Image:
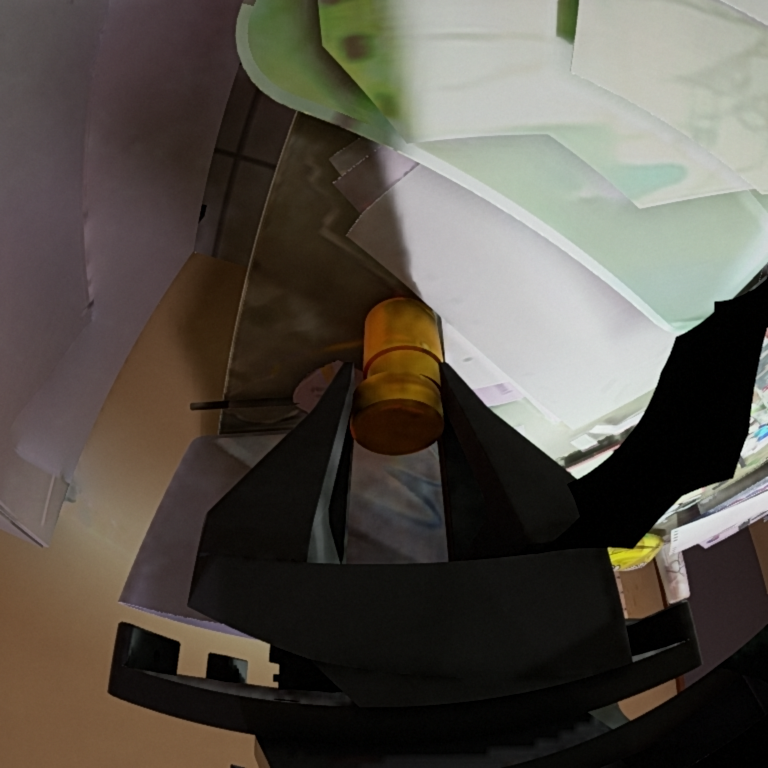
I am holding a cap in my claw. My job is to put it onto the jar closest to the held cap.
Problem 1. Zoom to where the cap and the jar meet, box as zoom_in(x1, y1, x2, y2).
zoom_in(320, 280, 510, 470)
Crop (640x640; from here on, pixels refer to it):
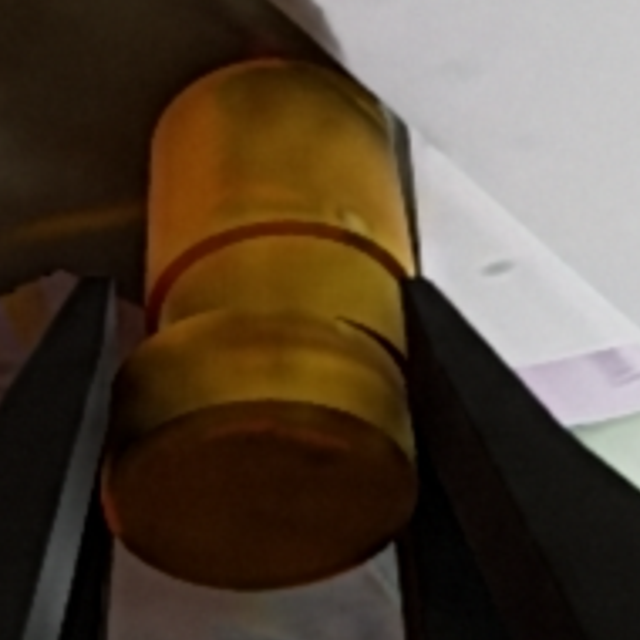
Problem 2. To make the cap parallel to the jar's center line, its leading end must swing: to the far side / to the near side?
Near side
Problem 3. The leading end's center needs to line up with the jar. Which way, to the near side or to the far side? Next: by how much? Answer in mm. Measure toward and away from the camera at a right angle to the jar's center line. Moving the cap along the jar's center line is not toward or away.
Near side, 0.5 mm
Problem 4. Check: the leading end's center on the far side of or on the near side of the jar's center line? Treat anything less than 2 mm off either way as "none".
none
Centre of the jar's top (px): (287, 399)
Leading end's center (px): (256, 414)
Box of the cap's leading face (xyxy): [106, 304, 405, 506]
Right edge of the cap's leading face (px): (406, 405)
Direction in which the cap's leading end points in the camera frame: [-0.02, -0.71, 0.70]
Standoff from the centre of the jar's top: 1.2 mm
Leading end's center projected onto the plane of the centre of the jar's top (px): (256, 404)
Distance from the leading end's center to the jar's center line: 3.0 mm
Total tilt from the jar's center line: 4 degrees
